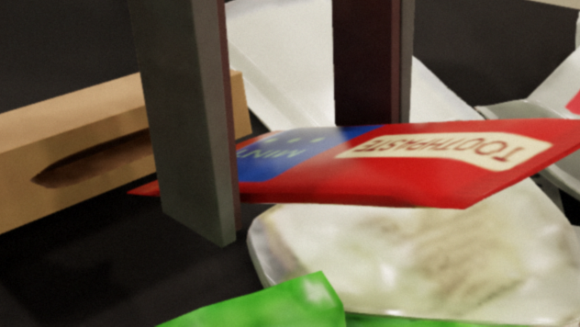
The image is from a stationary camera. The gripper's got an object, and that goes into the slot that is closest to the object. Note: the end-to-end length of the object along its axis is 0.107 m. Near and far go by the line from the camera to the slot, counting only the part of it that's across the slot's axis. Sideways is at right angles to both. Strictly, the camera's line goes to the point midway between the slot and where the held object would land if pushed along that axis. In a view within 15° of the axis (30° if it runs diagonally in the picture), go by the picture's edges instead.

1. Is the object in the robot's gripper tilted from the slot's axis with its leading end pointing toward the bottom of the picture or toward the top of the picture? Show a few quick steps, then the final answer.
Leading end at (207, 159)
50 mm back along its center line: (337, 157)
If it were straight, that would be at (332, 205)
The difference has a component of 45.9 px toward the top of the picture
At about 4.65 px/mm, that's 45.9 / 4.65 = 9.9 mm
Its back end leans asin(9.9 / 50) = 11° that way, so its leading end points toward the bottom of the picture
=> down
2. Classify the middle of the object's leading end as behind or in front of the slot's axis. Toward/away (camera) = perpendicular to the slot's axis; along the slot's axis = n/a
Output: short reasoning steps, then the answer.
Leading end at (207, 159), slot at (121, 151)
Gap along the axis ≈ 30.6 mm
Pushed straight in, it lands at (149, 138)
Its miss has a component of 20.7 px away from the viewer
Scale that way ≈ 3.11 px/mm
Offset = 20.7 / 3.11 = 6.7 mm
=> behind
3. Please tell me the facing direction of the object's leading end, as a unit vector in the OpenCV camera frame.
[-0.72, 0.09, 0.68]
